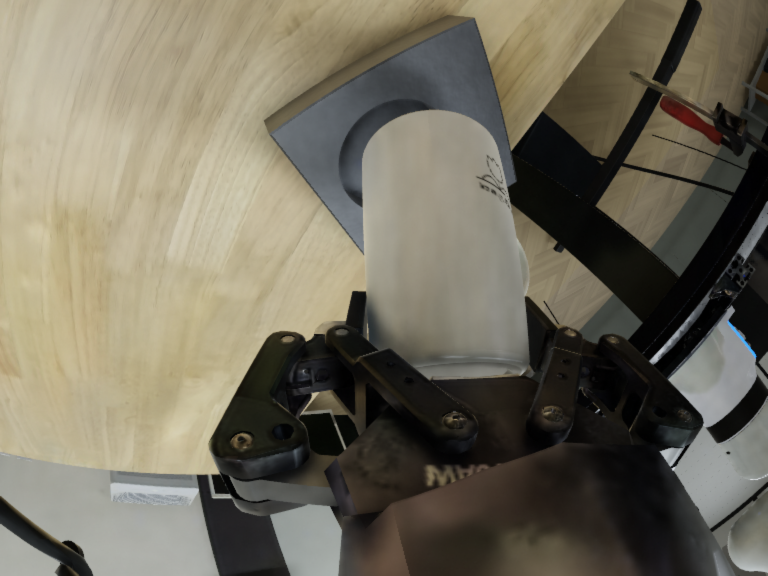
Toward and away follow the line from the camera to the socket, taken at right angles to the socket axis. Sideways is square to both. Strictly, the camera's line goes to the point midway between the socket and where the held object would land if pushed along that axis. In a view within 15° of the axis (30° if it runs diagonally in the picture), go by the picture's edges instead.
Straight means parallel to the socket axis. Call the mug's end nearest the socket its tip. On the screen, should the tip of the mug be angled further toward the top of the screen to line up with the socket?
No
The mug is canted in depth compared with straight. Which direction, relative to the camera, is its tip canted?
Away from the camera
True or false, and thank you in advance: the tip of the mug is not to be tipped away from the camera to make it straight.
True
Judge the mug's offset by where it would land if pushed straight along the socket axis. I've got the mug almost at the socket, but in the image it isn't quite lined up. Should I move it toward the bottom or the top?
bottom
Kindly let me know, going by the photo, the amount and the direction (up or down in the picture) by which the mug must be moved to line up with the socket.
Down, 10.6 mm
